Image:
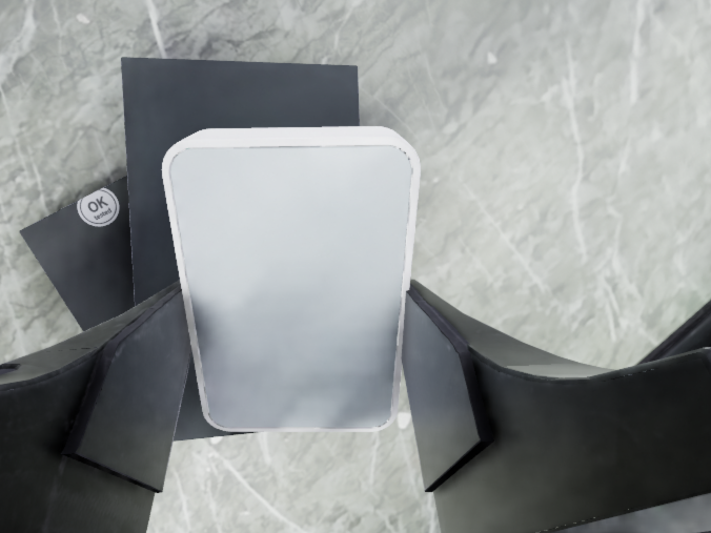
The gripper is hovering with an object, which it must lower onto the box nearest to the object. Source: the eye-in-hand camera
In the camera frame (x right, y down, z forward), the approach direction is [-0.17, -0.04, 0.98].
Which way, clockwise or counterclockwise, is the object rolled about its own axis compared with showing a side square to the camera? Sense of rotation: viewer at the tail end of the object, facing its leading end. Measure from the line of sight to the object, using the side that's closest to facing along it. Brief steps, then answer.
Across its leading end, its midline runs from [203, 277] to [394, 276]
Square to the camera, that would run from [203, 267] to [393, 286]
So it's rolled about 7° counterclockwise
So: counterclockwise
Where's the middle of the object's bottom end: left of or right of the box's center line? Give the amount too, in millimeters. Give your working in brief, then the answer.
Leading end at [298, 276], box at [253, 250]
Gap along the axis ≈ 34.9 mm
Pushed straight on, it lands at [287, 273]
Its miss has a component of 34.4 px right
Scale that way ≈ 2.32 px/mm
Offset = 34.4 / 2.32 = 14.8 mm
So: right, 14.8 mm
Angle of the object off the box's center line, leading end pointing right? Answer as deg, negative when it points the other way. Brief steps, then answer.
Leading end at [298, 276]
20 mm back along its center line: [296, 305]
If it were straight, that would be at [307, 279]
The difference has a component of 10.9 px left
At about 3.15 px/mm, that's 10.9 / 3.15 = 3.5 mm
Its tail end leans asin(3.5 / 20) = 10° that way, so its leading end points right
So: 10
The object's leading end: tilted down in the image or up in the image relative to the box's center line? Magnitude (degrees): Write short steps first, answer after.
Leading end at [298, 276]
20 mm back along its center line: [296, 305]
If it were straight, that would be at [307, 279]
The difference has a component of 26.4 px down in the image
At about 3.18 px/mm, that's 26.4 / 3.18 = 8.3 mm
Its tail end leans asin(8.3 / 20) = 25° that way, so its leading end points up in the image
So: up, 25°
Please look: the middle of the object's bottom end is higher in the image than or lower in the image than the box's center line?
lower
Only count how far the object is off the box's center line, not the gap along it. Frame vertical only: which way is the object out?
Toward the bottom
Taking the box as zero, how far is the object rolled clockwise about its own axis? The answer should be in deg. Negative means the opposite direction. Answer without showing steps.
-1
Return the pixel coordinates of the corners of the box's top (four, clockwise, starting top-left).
[119, 55], [358, 64], [370, 421], [141, 446]
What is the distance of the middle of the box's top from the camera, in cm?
19.0 cm
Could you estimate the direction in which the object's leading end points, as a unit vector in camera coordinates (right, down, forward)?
[0.02, -0.45, 0.89]
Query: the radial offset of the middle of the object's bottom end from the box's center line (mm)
17.9 mm
